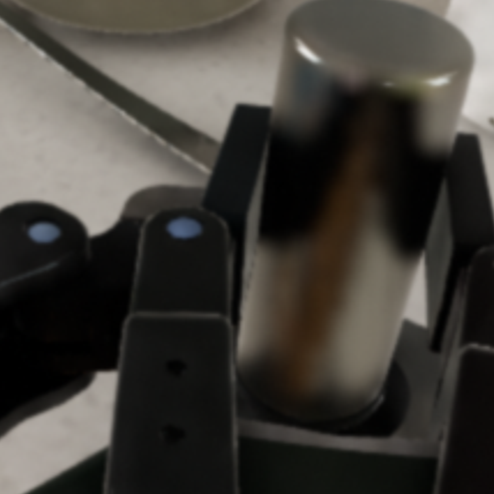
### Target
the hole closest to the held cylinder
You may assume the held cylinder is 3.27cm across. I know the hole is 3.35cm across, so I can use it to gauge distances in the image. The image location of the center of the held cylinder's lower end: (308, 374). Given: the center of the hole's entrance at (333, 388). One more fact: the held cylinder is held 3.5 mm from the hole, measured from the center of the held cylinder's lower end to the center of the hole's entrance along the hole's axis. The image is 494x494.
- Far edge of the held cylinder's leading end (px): (320, 323)
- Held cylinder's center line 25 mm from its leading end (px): (327, 291)
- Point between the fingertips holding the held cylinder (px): (350, 163)
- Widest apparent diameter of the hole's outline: 156 px
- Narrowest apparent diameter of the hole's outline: 119 px
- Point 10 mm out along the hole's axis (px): (339, 360)
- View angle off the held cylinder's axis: 42°
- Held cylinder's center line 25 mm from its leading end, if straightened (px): (323, 296)
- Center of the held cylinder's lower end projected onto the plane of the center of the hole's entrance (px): (306, 384)
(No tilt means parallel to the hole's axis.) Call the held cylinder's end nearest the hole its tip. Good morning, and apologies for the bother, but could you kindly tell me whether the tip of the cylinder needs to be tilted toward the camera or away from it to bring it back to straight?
Away
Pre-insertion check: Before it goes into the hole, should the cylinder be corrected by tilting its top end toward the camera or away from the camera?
Its top end should be tilted 4° toward the camera.
